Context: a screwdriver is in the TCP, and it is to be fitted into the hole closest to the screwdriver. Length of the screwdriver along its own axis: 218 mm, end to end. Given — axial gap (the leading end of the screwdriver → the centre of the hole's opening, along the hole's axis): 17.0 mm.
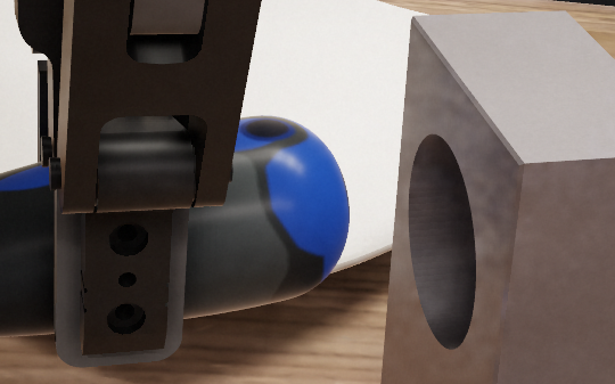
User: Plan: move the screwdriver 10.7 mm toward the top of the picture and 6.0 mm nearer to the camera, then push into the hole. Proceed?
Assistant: Not yet. That move goes the wrong way. Swing the screwdriver's back end 6.2° toward the top of the picture and 2.5° nearer to the camera, pivoting on its leading end. Move the screwdriver 10.7 mm toward the bottom of the picture and 6.0 mm nearer to the camera. Then slide it straight in.

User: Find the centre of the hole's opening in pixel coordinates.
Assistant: [439, 241]

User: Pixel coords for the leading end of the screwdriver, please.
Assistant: [345, 193]

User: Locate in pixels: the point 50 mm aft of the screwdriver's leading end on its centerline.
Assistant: [88, 240]

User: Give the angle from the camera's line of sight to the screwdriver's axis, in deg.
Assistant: 78.9°

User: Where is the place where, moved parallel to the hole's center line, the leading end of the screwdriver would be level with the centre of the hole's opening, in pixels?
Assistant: [426, 188]
